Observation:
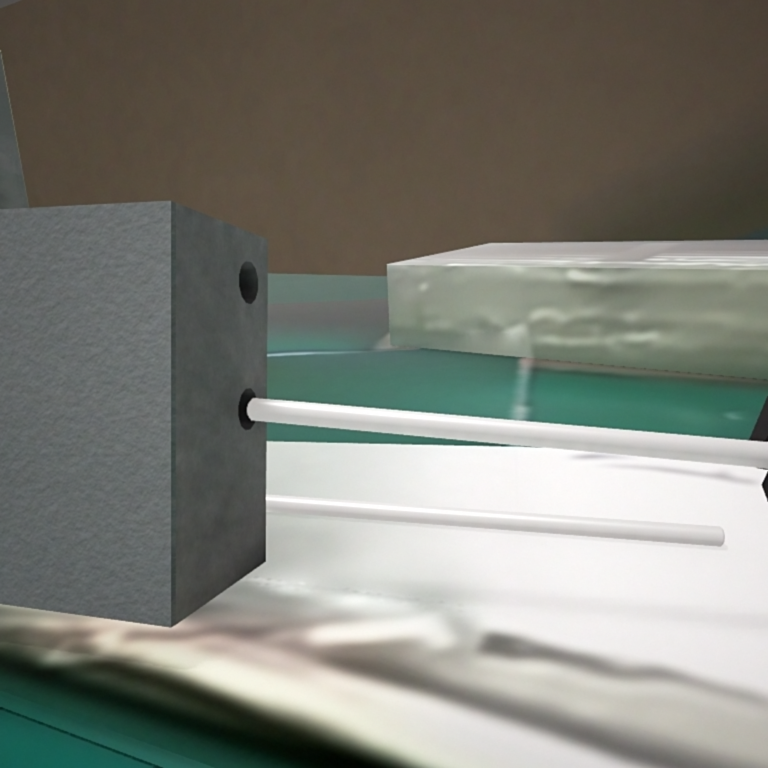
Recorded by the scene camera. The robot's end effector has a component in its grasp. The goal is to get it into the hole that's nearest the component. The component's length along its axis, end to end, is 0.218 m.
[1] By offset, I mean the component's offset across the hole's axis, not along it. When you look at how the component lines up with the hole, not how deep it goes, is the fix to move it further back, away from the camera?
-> Yes
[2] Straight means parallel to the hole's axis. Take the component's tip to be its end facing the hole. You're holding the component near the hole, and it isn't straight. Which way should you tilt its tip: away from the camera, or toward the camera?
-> away
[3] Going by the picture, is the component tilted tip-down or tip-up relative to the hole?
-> tip-up
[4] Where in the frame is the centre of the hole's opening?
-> (248, 409)
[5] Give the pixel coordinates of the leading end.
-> (250, 408)
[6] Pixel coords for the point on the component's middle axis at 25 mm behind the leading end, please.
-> (365, 419)
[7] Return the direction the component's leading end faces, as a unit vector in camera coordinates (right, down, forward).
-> [-0.97, -0.08, 0.22]
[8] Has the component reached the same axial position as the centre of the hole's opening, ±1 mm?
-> no
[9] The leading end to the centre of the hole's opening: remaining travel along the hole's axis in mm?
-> 2.9 mm
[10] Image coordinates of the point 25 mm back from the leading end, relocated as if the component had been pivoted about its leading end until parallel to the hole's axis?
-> (364, 413)
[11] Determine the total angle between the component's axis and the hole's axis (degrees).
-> 3
